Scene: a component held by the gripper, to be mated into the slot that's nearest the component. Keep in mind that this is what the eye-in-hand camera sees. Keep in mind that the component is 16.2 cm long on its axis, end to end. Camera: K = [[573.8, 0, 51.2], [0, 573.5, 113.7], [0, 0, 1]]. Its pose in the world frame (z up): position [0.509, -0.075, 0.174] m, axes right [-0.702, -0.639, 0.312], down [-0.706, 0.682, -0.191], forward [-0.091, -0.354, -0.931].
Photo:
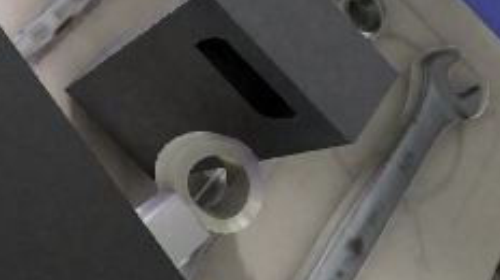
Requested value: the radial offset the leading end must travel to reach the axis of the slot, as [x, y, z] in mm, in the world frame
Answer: [14.4, 0.0, 8.6]
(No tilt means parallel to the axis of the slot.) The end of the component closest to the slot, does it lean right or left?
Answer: It leans right.
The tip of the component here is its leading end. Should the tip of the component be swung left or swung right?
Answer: It should be swung left.
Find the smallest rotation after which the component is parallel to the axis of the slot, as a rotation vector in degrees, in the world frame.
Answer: [11, 0, 9]
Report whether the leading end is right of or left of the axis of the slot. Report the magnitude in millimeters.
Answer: right, 10.1 mm
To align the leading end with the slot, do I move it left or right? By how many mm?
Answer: left, 10.1 mm
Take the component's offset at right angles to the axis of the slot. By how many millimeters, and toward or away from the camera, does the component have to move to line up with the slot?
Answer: 13.3 mm toward the camera.
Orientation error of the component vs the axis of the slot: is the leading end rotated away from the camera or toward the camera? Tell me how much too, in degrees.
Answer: toward, 6 degrees
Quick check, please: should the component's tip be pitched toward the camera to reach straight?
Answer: No
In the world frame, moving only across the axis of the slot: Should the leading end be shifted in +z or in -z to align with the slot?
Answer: +z
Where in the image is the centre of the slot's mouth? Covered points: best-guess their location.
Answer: [243, 79]
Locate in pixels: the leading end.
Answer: [247, 152]
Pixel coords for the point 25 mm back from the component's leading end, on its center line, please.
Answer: [165, 219]
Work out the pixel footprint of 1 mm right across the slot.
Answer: 4.7
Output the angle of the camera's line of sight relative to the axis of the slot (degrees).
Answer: 55 degrees
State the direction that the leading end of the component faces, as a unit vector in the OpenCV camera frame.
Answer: [0.79, -0.58, 0.19]
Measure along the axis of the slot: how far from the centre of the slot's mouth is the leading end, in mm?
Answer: 6.6 mm
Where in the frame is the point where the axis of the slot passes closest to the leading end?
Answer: [227, 99]
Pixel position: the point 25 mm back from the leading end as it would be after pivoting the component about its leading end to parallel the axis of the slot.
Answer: [186, 234]
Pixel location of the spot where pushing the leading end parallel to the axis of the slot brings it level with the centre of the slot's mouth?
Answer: [262, 132]
